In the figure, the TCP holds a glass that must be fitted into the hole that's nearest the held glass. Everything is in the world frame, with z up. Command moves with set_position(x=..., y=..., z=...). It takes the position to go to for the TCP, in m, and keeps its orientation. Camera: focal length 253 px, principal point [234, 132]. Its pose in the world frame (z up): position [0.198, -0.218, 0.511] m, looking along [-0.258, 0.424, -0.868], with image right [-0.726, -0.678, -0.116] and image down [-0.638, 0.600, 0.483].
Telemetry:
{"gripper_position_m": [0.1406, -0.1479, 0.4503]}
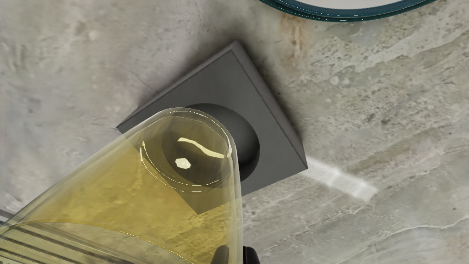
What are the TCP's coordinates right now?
[0.1406, -0.1479, 0.4503]

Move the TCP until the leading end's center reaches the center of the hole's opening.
set_position(x=0.1274, y=-0.1484, z=0.4341)
